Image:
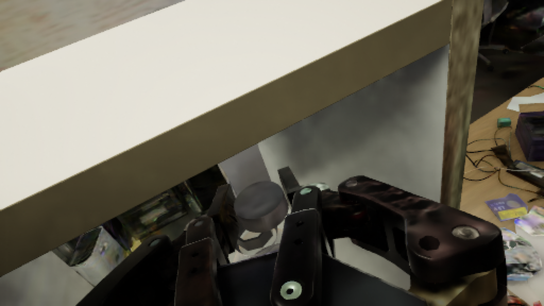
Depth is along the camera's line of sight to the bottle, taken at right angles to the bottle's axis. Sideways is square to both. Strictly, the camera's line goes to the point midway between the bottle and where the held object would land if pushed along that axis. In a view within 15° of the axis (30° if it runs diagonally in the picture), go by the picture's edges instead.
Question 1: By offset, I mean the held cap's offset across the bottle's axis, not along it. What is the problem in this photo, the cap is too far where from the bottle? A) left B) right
B
